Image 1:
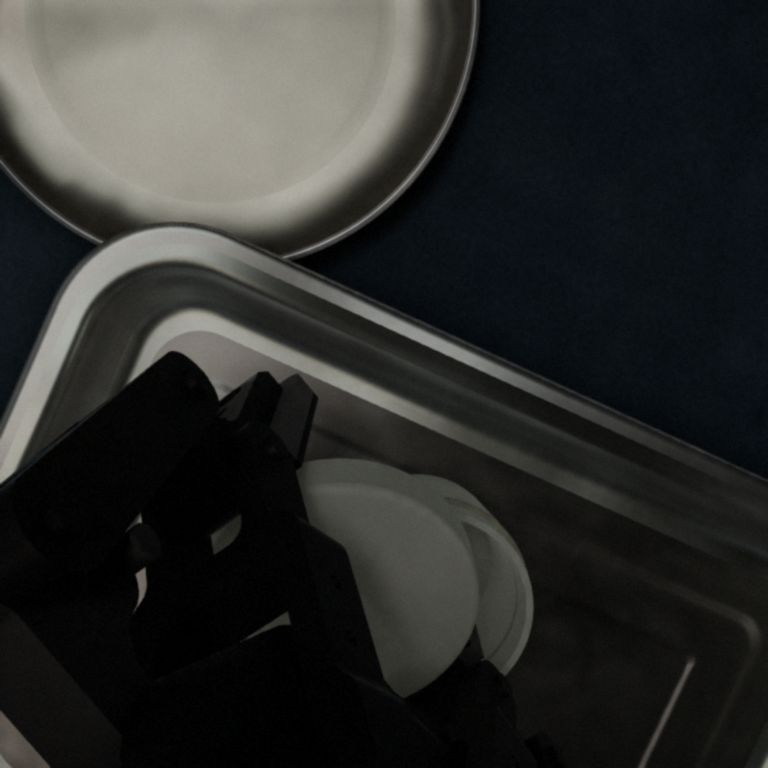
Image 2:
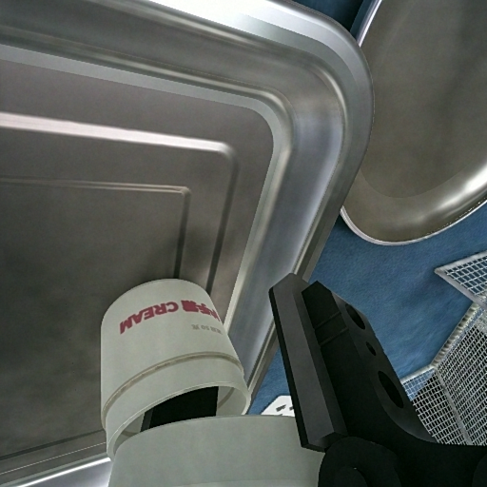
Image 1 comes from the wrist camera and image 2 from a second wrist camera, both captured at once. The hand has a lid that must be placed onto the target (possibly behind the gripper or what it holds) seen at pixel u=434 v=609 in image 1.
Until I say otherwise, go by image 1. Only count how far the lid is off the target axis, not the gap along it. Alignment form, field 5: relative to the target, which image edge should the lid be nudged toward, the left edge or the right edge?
Right edge
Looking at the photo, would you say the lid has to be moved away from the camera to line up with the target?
Yes
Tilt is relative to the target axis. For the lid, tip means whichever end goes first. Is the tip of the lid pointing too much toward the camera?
Yes
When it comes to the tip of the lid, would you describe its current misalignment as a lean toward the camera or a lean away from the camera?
Toward
